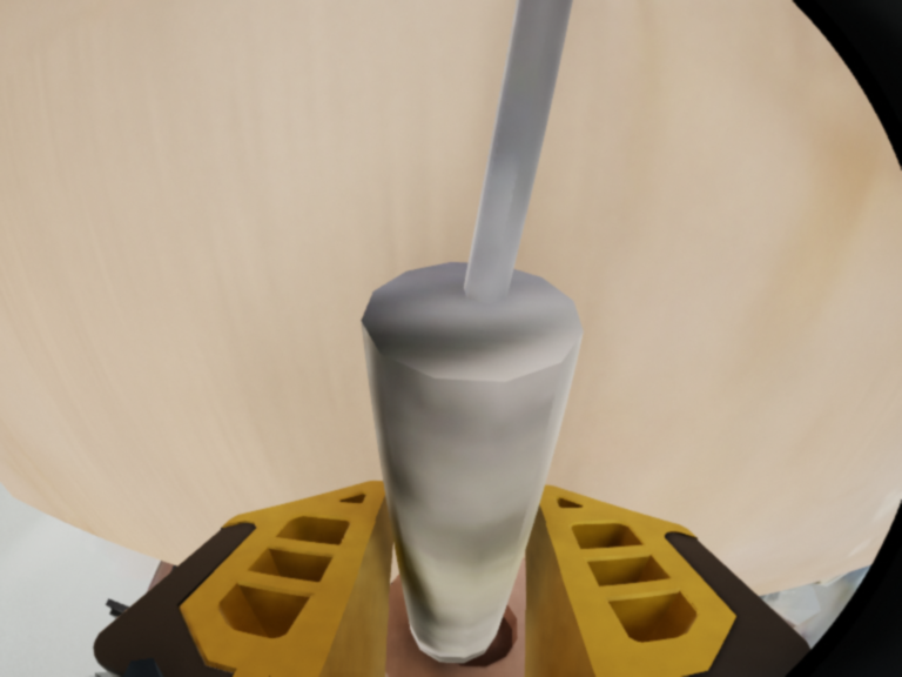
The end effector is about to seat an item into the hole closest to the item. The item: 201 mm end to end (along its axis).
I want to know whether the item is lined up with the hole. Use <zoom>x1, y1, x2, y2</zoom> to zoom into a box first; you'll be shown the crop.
<zoom>300, 377, 600, 677</zoom>
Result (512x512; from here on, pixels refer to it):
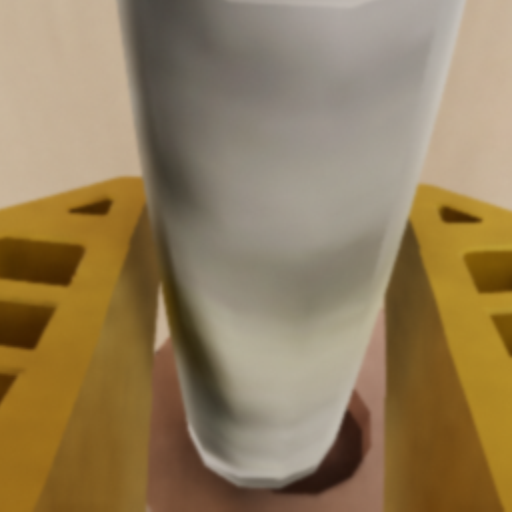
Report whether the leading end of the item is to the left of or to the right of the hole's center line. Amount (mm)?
Left, 7 mm
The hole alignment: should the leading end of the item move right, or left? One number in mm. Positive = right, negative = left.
7
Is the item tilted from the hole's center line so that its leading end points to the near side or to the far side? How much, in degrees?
Far side, 1°
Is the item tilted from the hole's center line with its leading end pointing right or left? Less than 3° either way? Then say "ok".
ok
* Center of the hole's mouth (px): (298, 428)
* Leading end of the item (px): (263, 422)
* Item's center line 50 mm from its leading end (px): (277, 308)
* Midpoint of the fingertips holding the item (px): (275, 204)
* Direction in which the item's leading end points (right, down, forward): [-0.03, 0.81, 0.58]
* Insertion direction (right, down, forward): [-0.02, 0.82, 0.57]
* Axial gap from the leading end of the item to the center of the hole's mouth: 2 mm
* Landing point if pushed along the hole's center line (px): (262, 426)
